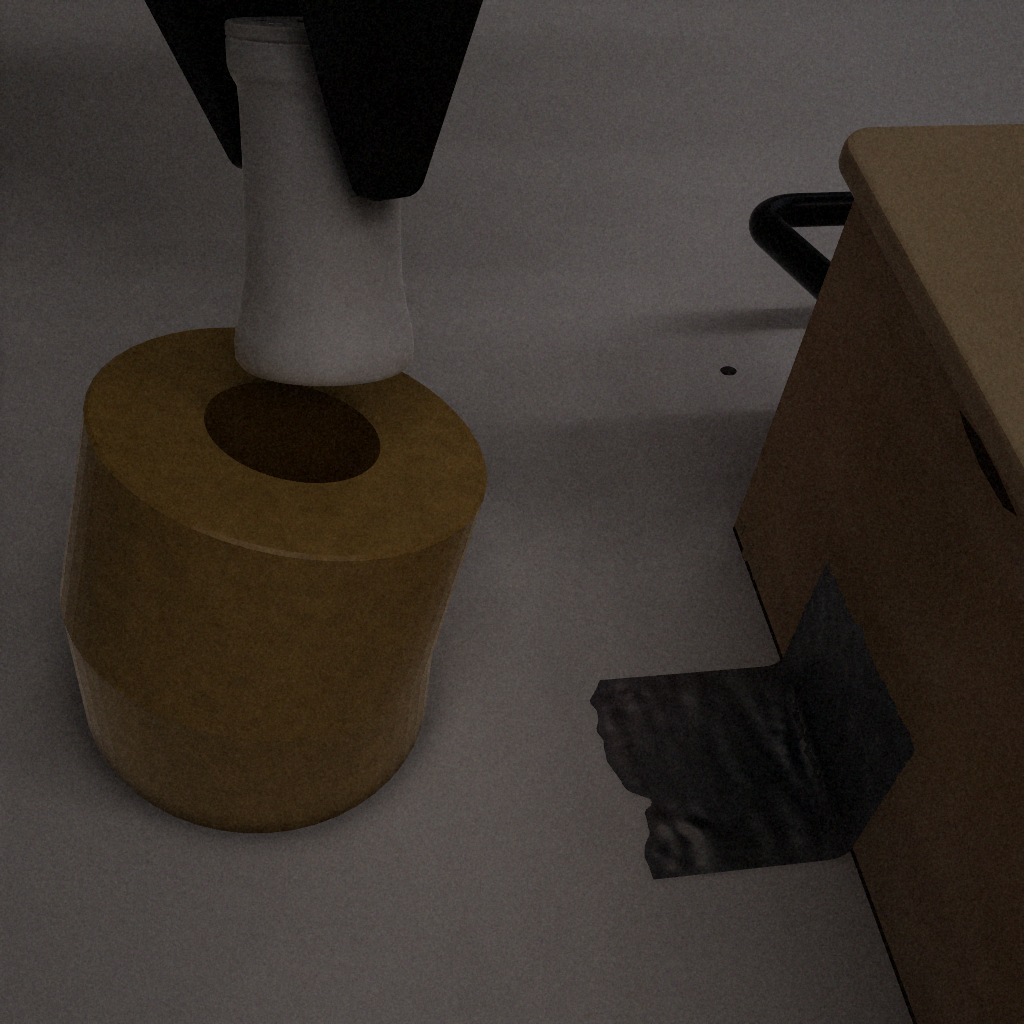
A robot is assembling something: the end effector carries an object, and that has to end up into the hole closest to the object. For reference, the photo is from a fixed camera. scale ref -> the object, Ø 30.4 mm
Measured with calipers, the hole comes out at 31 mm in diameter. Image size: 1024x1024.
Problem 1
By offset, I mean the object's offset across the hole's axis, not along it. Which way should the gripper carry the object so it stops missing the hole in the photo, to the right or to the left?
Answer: It should carry it to the left.
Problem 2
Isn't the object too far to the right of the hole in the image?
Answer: Yes
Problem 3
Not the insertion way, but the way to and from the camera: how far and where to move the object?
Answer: 3 mm closer to the camera
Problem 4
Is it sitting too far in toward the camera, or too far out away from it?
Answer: Too far out away from it
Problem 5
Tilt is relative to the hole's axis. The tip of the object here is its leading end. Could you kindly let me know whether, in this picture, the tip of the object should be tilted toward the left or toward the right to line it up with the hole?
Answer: The tip should be tilted toward the left.
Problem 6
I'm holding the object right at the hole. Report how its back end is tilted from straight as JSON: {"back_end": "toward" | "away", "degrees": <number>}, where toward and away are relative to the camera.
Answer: {"back_end": "away", "degrees": 13}
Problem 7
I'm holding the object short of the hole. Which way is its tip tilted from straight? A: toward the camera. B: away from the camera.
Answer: A
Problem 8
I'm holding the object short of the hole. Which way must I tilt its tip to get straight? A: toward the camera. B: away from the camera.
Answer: B
